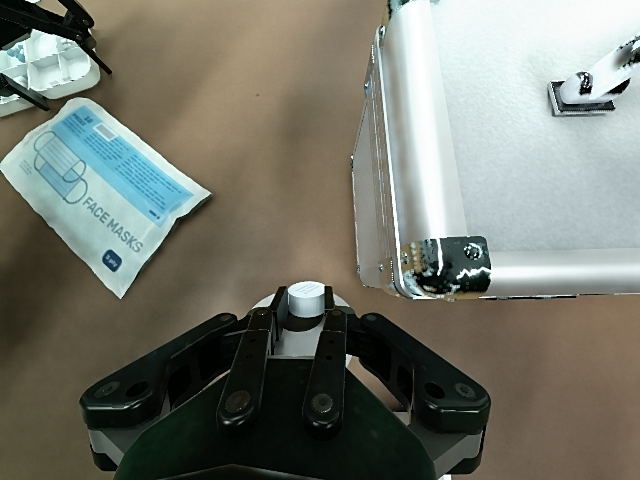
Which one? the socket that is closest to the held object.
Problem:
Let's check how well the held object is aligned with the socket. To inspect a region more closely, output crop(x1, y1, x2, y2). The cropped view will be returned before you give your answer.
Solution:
crop(260, 250, 360, 350)
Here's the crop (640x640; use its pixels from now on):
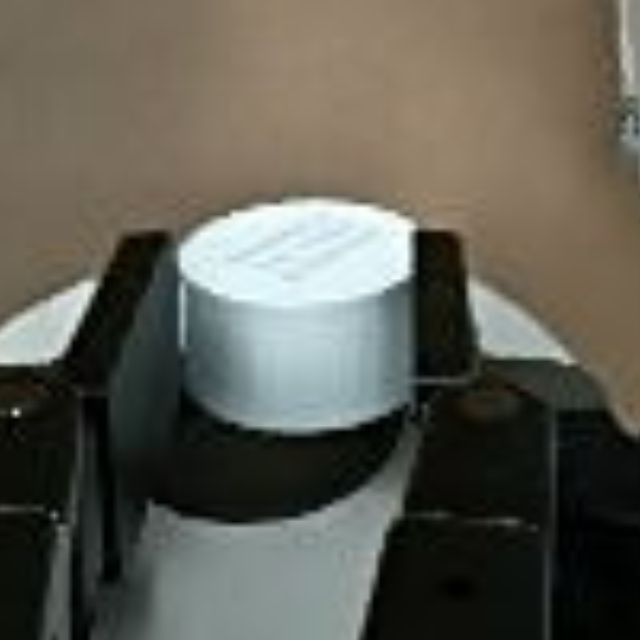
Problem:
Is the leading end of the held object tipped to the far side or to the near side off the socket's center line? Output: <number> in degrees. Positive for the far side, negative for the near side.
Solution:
-7.9
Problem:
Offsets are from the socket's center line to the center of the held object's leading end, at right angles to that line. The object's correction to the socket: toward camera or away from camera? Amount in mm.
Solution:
Away from camera, 2.3 mm.
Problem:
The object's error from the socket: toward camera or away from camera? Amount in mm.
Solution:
Toward camera, 2.3 mm.
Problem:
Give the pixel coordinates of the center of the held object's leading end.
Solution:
(308, 365)
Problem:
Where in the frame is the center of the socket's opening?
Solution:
(257, 419)
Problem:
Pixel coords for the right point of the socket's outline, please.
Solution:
(387, 410)
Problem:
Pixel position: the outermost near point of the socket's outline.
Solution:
(258, 512)
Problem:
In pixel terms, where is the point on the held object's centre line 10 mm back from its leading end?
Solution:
(305, 289)
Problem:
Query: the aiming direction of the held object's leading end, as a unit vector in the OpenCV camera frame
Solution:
[0.02, 0.99, 0.17]
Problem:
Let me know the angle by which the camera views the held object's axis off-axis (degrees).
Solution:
62.4
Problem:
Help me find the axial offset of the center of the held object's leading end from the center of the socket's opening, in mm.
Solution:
9.0
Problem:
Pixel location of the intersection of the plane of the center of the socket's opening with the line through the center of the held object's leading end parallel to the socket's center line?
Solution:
(310, 427)
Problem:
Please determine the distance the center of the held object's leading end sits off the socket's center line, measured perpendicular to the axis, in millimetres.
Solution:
6.9
